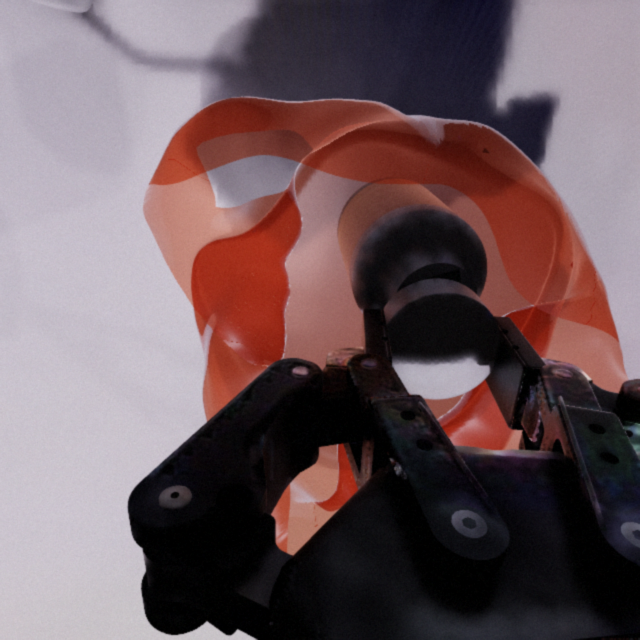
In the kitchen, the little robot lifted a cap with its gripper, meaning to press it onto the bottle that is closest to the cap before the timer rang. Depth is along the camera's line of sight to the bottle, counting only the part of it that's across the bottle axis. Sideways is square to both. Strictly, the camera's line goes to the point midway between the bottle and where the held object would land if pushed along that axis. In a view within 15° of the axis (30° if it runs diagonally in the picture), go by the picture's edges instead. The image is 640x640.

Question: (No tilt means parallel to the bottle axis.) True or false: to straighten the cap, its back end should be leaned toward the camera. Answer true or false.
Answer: false
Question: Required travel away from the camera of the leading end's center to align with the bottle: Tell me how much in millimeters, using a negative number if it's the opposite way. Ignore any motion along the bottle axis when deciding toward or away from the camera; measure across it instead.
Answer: -4.1
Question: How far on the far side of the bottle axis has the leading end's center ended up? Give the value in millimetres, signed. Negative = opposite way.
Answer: 4.1
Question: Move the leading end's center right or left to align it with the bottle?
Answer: right
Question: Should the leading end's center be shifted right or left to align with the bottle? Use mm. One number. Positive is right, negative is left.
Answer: 6.1
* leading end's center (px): (432, 331)
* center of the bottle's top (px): (435, 302)
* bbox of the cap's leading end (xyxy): [377, 278, 488, 378]
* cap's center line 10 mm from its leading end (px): (437, 343)
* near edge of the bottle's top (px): (416, 269)
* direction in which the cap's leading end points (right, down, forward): [0.04, -0.39, 0.92]
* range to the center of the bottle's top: 17.7 cm
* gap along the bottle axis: 9.1 mm
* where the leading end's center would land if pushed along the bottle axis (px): (425, 319)
